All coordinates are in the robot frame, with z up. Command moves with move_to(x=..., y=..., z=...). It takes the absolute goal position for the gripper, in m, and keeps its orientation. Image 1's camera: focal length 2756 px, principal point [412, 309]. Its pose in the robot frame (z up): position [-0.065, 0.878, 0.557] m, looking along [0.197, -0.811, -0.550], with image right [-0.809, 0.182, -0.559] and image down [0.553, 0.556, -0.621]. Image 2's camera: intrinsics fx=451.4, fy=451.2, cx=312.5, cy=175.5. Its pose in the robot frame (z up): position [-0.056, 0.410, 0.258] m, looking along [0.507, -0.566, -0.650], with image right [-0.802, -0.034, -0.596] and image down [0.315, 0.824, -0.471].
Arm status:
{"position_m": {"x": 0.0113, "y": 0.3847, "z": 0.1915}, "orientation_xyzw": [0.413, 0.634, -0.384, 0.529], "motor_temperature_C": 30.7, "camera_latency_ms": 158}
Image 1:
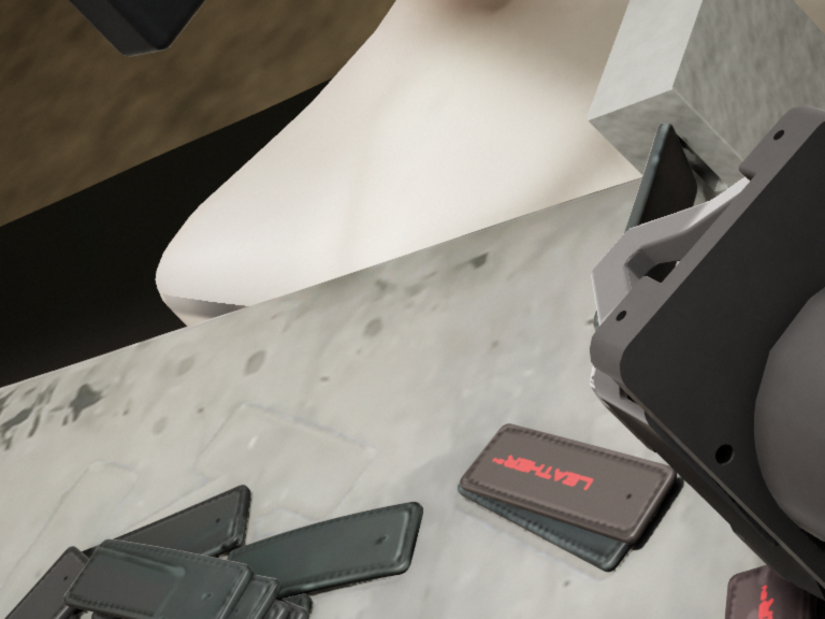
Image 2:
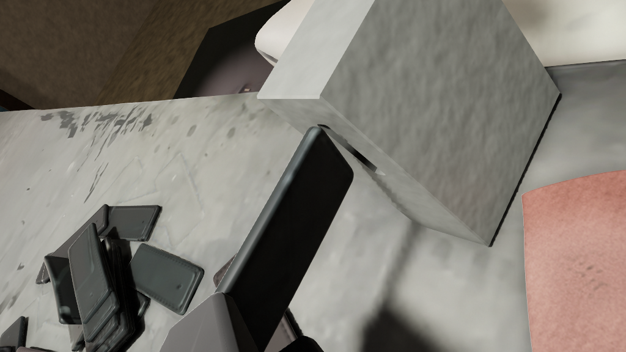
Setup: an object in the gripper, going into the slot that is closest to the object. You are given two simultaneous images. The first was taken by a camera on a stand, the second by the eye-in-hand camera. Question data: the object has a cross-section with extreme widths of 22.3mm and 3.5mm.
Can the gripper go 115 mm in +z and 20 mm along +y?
move_to(x=0.0113, y=0.4047, z=0.3065)
